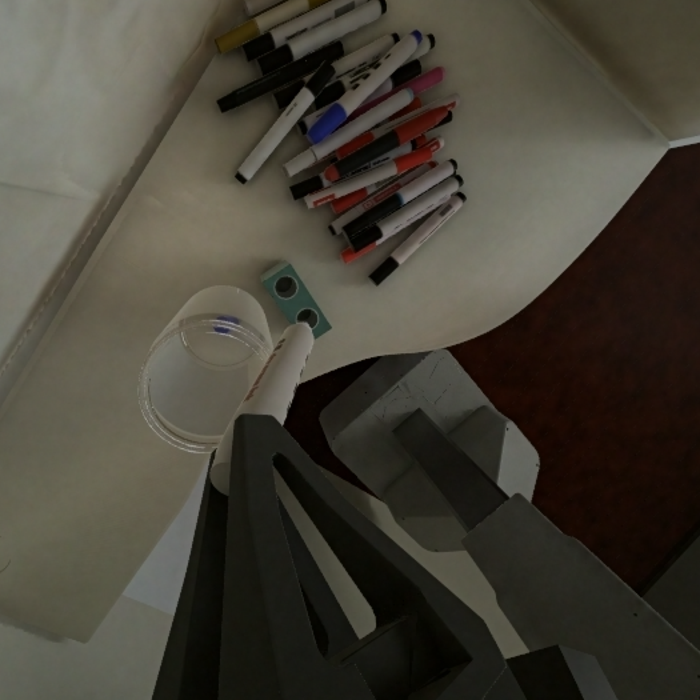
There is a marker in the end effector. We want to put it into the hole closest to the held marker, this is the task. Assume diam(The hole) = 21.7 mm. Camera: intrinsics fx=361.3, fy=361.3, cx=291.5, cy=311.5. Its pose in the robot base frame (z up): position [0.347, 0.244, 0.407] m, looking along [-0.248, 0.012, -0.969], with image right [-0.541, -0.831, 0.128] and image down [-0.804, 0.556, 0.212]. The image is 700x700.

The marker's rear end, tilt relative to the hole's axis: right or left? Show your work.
Leading end at (306, 322)
50 mm back along its center line: (287, 360)
If it were straight, that would be at (323, 348)
The difference has a component of 34.5 px left
At about 2.07 px/mm, that's 34.5 / 2.07 = 16.7 mm
Its rear end leans asin(16.7 / 50) = 20° that way, so its leading end points right
Final answer: Left
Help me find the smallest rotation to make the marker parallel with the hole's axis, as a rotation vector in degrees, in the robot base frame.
[20, -4, 0]
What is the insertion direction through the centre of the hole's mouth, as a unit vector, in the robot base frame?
[0.00, 0.00, -1.00]
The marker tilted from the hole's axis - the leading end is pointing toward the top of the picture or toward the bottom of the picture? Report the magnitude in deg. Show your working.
Leading end at (306, 322)
50 mm back along its center line: (287, 360)
If it were straight, that would be at (323, 348)
The difference has a component of 12.6 px toward the bottom of the picture
At about 2.0 px/mm, that's 12.6 / 2.0 = 6.3 mm
Its rear end leans asin(6.3 / 50) = 7° that way, so its leading end points toward the top of the picture
Final answer: Up, 7°
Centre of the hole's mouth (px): (286, 287)
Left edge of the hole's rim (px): (275, 287)
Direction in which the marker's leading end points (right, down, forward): [0.21, -0.33, 0.92]
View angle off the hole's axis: 11°
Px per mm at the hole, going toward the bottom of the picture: 1.0
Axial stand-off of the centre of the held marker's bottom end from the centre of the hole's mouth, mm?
Can't tell exactly when looking along the axis: roughly 123 to 159 mm. A look from the side would settle it.
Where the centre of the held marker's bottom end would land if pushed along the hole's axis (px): (282, 288)
